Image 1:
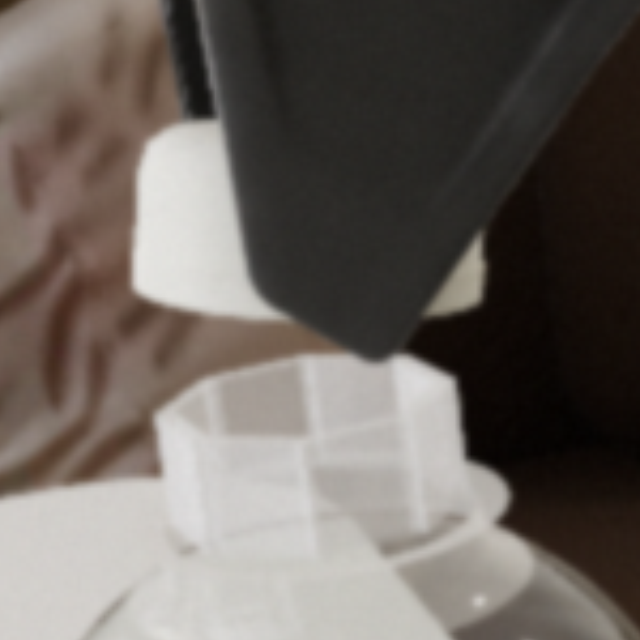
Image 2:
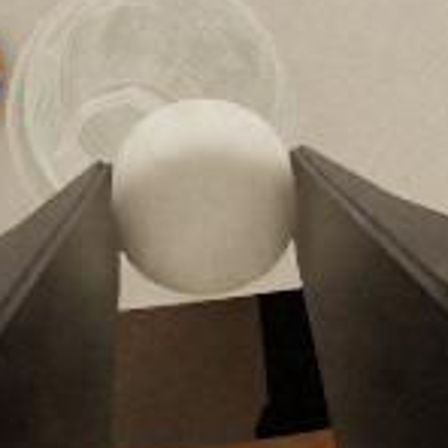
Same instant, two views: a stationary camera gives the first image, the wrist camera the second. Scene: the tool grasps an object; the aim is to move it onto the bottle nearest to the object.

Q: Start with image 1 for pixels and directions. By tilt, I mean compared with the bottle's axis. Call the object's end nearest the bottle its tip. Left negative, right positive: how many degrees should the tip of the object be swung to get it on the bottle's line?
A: 9°
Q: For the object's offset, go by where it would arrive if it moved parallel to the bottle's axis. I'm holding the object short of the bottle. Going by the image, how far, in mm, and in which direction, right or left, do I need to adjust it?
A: 1 mm, left
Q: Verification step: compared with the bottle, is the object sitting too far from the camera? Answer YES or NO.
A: YES
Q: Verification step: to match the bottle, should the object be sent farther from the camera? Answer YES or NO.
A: NO
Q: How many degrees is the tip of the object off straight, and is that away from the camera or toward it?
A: 4°, toward the camera
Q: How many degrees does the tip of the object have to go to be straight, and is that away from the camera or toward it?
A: 4°, away from the camera
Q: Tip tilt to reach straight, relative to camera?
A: 4° away from the camera.
